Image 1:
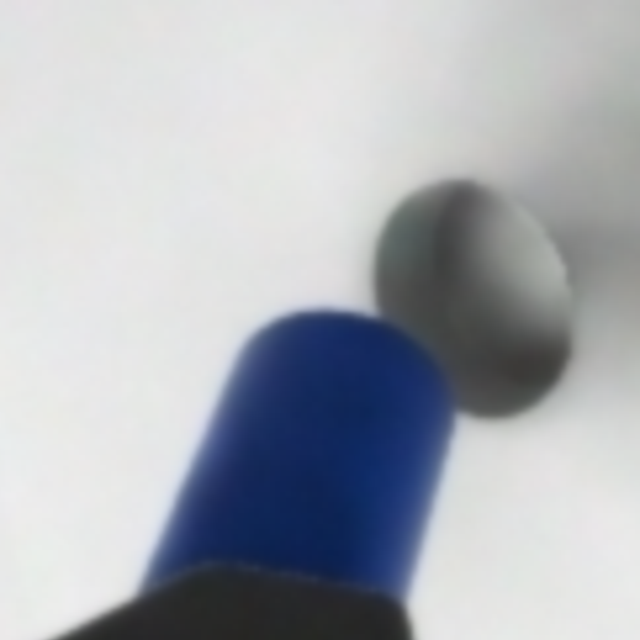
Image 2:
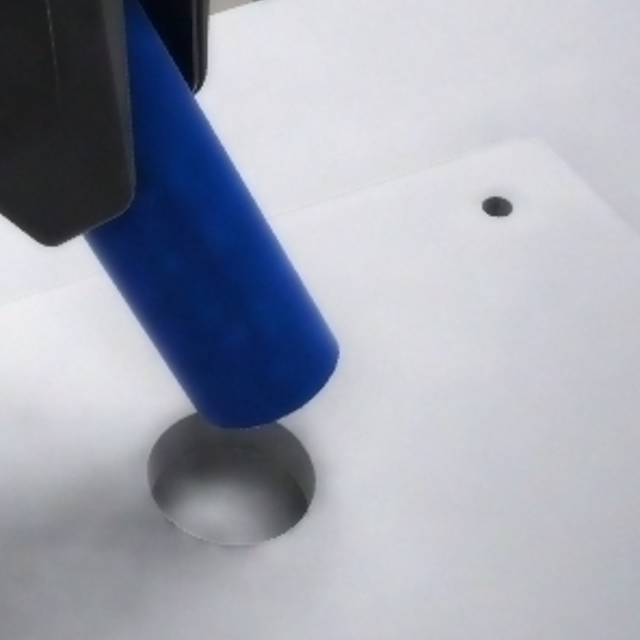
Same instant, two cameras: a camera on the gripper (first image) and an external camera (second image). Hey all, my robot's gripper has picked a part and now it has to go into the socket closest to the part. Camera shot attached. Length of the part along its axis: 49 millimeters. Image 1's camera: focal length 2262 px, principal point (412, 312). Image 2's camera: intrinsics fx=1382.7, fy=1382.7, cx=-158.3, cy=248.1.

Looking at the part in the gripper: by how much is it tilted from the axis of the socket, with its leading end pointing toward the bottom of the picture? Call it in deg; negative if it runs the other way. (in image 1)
-26
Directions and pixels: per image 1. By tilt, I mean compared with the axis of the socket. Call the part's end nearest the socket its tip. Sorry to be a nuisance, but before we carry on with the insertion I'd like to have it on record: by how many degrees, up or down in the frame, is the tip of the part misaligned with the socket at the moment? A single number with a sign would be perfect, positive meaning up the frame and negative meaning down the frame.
+26°
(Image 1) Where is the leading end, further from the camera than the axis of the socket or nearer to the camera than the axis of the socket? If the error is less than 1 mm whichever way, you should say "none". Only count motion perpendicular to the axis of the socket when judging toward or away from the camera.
further
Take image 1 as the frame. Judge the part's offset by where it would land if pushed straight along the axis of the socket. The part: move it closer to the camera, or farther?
Closer
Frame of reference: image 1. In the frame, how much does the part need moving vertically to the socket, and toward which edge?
2.8 mm, toward the top edge
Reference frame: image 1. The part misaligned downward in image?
Yes
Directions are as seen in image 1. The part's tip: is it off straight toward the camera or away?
Away, by 16°.
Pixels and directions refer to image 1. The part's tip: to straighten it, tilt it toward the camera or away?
Toward, by 16°.
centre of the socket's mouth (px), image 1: (469, 300)
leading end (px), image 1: (342, 402)
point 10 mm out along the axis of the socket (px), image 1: (380, 339)
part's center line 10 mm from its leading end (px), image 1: (311, 492)
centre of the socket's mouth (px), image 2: (230, 473)
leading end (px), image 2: (266, 377)
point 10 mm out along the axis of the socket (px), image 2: (232, 417)
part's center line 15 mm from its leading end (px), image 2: (200, 269)
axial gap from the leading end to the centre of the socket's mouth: 9.2 mm
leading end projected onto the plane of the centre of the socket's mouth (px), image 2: (262, 429)
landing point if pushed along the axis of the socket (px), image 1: (423, 364)
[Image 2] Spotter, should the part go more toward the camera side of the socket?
Yes
